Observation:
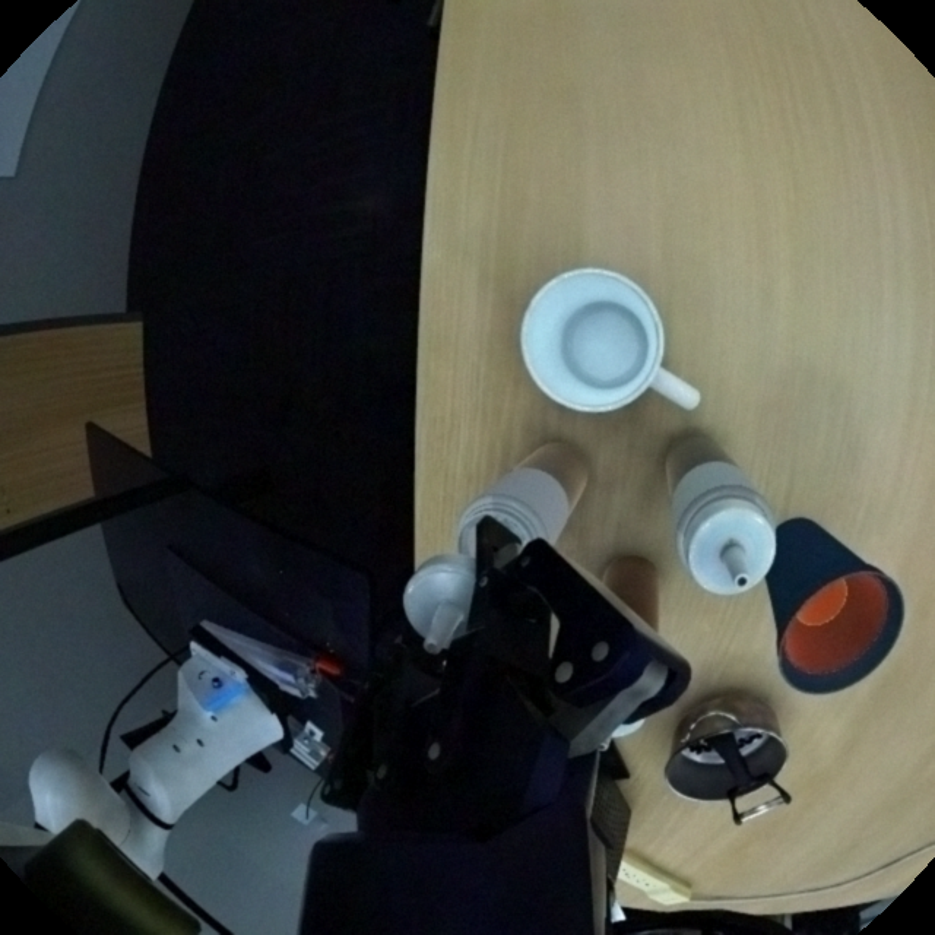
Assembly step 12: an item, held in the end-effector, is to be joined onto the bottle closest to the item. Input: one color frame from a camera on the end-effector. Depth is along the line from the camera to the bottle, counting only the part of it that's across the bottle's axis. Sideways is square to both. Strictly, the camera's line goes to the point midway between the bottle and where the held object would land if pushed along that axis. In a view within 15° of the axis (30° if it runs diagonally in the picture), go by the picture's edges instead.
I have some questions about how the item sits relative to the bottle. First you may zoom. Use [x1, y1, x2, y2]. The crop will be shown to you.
[330, 460, 560, 690]
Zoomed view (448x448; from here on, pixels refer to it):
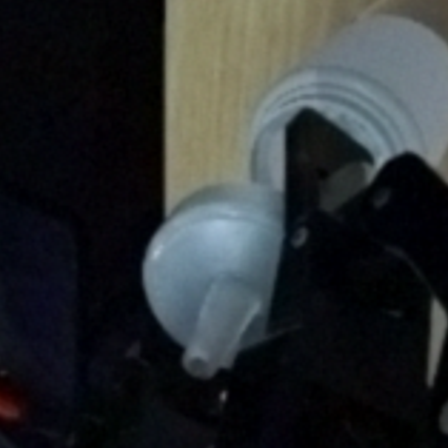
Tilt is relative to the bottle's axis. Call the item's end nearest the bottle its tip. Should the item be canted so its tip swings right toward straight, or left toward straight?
Right
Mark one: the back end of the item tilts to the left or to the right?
right
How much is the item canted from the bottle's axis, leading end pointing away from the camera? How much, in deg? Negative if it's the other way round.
6
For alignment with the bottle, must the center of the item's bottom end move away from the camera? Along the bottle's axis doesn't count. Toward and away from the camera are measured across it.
no
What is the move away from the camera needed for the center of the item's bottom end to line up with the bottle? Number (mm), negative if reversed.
-3.5
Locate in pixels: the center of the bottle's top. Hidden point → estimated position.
(313, 181)
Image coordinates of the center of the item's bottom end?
(250, 268)
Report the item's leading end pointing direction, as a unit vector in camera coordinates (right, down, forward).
[0.25, -0.24, 0.94]
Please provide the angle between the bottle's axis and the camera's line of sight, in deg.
33°
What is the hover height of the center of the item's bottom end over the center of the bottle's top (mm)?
35.1 mm
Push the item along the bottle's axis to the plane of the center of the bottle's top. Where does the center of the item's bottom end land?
(311, 195)
